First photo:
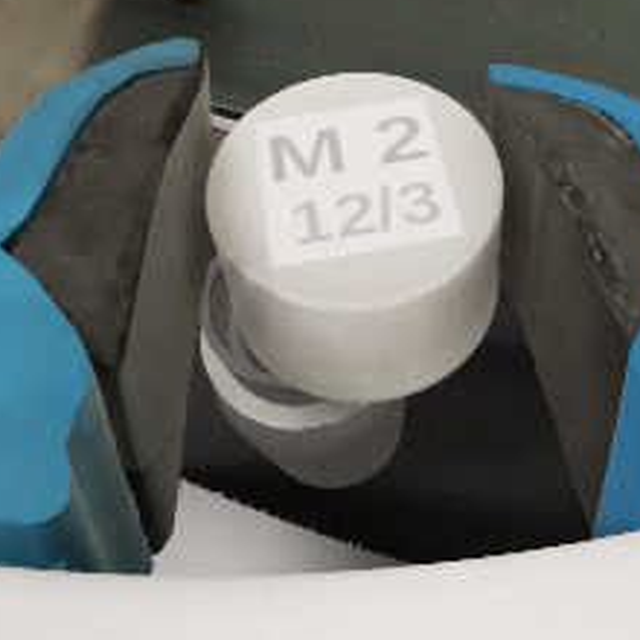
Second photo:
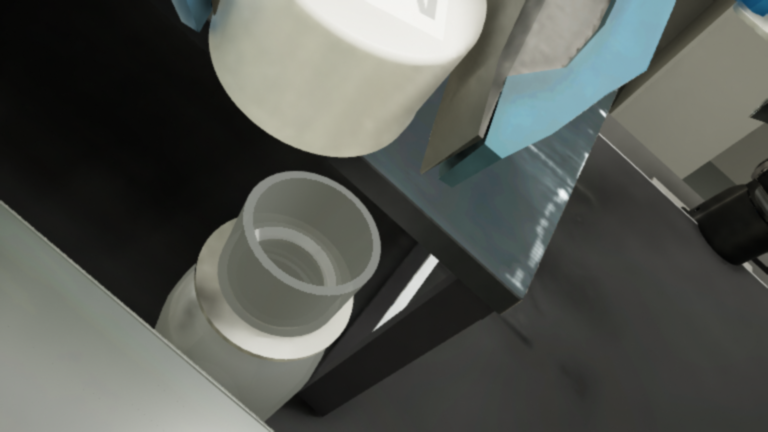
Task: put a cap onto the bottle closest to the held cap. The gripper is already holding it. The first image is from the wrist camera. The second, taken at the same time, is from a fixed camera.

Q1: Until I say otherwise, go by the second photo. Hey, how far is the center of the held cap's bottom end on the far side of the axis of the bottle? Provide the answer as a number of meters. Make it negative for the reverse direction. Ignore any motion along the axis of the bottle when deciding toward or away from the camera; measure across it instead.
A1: 0.006
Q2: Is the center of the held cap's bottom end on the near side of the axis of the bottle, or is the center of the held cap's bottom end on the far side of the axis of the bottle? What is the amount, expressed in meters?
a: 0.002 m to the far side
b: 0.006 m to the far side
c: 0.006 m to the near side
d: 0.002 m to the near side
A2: b
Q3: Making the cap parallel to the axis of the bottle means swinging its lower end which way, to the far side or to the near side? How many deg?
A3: 12.3° to the near side
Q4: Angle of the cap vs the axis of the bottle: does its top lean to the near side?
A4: yes
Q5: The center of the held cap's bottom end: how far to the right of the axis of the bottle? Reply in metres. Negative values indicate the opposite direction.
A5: -0.017
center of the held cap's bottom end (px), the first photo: [364, 280]
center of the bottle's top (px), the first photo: [284, 300]
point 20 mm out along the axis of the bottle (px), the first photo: [271, 268]
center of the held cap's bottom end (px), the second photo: [320, 61]
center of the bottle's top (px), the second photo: [316, 229]
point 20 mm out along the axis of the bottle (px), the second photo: [351, 178]
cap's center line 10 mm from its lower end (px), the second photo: [339, 26]
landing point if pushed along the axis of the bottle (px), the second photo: [263, 175]
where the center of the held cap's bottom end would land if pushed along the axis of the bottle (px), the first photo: [368, 337]
